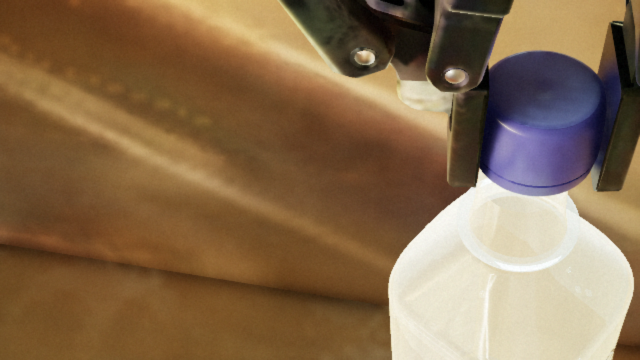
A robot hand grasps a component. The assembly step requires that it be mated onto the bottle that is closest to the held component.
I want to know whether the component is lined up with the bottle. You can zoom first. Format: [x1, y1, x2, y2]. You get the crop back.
[420, 50, 640, 270]
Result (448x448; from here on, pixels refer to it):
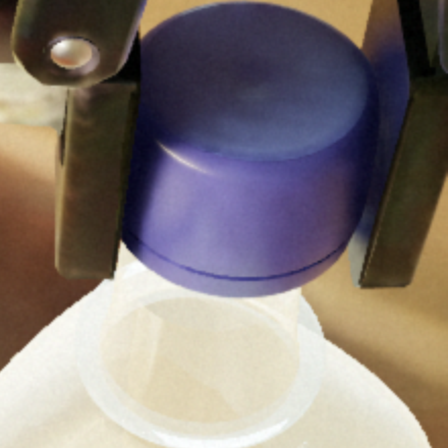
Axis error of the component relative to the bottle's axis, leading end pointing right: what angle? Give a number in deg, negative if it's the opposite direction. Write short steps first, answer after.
Leading end at x=229, y=208
20 mm back along its center line: x=250, y=90
If it were straight, that would be at x=245, y=91
The difference has a component of 4.1 px right
At about 9.15 px/mm, that's 4.1 / 9.15 = 0.4 mm
Its back end leans asin(0.4 / 20) = 1° that way, so its leading end points left
Answer: -1
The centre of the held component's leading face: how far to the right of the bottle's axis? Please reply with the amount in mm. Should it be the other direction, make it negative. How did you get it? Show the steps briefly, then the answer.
Leading end at x=229, y=208, bottle at x=210, y=258
Gap along the axis ≈ 12.9 mm
Pushed straight on, it lands at x=220, y=276
Its miss has a component of 12.3 px right
Scale that way ≈ 8.11 px/mm
Offset = 12.3 / 8.11 = 1.5 mm
Answer: 1.5
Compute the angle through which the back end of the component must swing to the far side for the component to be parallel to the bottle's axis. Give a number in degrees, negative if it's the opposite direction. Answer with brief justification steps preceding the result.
If it were straight, the component would be seen about 41° from end-on
It's seen about 42° from end-on
Its back end leans 42 - 41 = 1° to the far side, so its leading end points to the near side
Answer: -1
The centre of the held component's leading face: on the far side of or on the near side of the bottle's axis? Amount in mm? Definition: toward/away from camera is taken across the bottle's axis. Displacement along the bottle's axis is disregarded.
Near side, 2.6 mm
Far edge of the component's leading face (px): x=240, y=122
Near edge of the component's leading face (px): x=217, y=301
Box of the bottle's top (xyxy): [119, 192, 301, 330]
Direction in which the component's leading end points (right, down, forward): [0.07, 0.64, 0.77]
